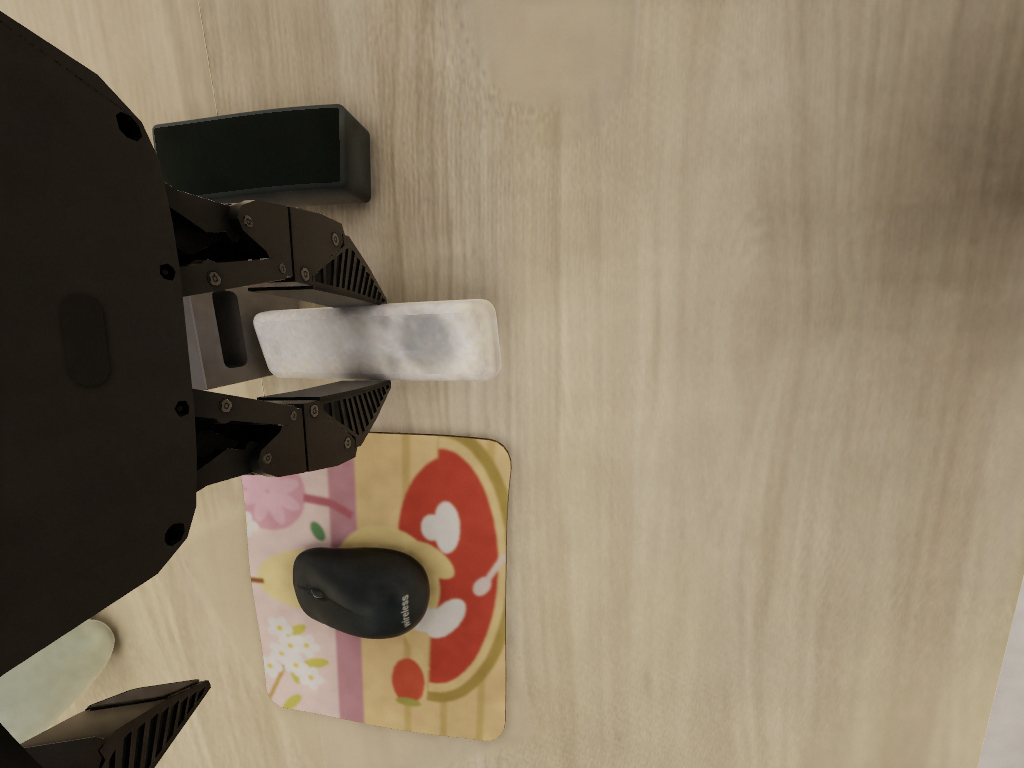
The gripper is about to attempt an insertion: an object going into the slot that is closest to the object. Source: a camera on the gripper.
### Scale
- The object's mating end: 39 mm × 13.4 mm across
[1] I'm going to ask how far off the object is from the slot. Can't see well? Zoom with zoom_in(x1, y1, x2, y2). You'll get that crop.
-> zoom_in(110, 100, 550, 540)
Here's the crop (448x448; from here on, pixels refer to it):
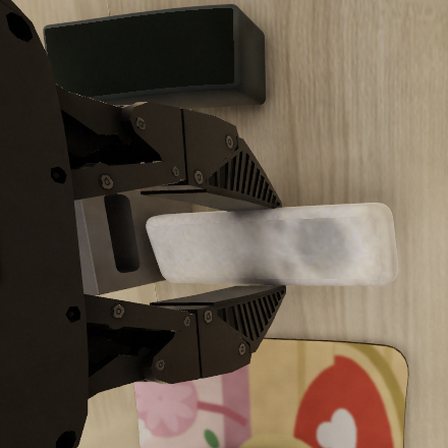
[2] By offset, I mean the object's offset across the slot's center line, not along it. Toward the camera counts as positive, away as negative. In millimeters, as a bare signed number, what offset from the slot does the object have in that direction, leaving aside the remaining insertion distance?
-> -20.0
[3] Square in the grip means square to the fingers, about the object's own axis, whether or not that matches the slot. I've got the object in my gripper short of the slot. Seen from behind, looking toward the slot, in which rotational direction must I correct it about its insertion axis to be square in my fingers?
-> Clockwise
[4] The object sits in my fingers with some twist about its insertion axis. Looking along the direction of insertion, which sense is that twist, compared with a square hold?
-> Counterclockwise
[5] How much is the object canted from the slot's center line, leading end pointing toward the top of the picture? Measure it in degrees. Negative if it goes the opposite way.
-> 0
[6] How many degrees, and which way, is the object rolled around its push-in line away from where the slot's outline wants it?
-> 10° counterclockwise.
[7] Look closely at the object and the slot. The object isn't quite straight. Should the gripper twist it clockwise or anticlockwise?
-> clockwise
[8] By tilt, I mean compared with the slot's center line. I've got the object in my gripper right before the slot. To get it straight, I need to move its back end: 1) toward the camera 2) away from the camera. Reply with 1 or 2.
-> 2
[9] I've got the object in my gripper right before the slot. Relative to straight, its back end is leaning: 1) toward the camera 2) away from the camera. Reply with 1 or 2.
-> 1
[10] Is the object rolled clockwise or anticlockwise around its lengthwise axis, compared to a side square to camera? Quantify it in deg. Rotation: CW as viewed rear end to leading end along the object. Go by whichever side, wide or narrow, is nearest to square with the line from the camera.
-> anticlockwise, 14°
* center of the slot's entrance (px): (122, 233)
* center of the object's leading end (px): (160, 248)
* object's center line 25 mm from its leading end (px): (193, 248)
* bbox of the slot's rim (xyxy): [102, 192, 140, 274]
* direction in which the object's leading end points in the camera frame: [-0.95, -0.02, 0.32]
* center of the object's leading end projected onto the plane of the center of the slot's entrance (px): (154, 248)
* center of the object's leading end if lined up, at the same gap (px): (129, 233)
